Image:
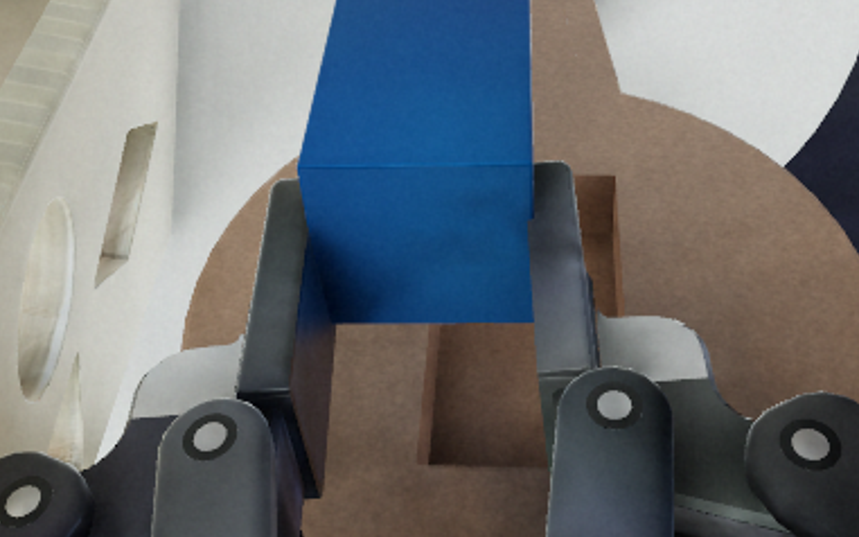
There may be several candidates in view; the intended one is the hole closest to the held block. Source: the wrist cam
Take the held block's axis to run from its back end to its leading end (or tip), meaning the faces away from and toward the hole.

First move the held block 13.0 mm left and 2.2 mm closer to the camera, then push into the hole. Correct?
Not yet. That move goes the wrong way. Tilt the held block's back end 3 degrees closer to the camera, pivoting on its leading end. Shift the held block 13.0 mm right and 2.2 mm closer to the camera. Then slide it straight in.

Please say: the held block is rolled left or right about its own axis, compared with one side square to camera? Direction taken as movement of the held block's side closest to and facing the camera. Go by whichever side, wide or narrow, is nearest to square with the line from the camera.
Left

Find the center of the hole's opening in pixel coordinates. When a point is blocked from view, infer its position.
[527, 303]

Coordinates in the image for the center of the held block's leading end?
[441, 181]

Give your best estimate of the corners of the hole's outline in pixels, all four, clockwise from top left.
[443, 174], [615, 175], [635, 470], [415, 464]

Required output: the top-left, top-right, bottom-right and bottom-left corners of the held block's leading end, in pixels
[368, 71], [531, 68], [536, 325], [324, 325]

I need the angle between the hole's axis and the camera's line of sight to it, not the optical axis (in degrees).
39 degrees

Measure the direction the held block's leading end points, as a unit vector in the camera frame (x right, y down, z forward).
[0.06, 0.80, 0.59]

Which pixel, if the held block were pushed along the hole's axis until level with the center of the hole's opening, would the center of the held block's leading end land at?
[451, 297]
